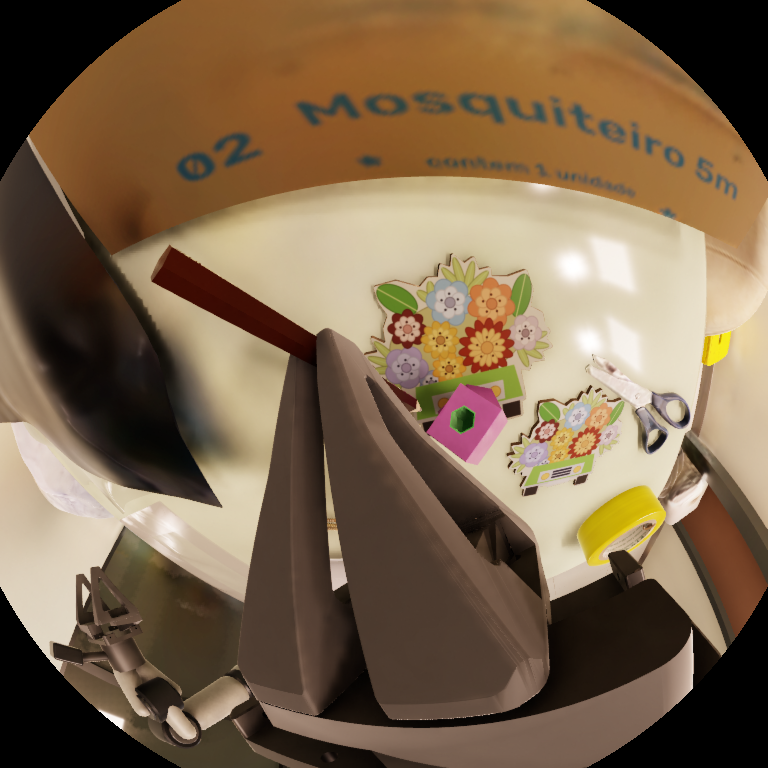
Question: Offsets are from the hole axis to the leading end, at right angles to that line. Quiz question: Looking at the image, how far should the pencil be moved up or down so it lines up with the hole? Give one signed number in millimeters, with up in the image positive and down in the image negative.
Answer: -5.7 mm
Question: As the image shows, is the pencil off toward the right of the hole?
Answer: No
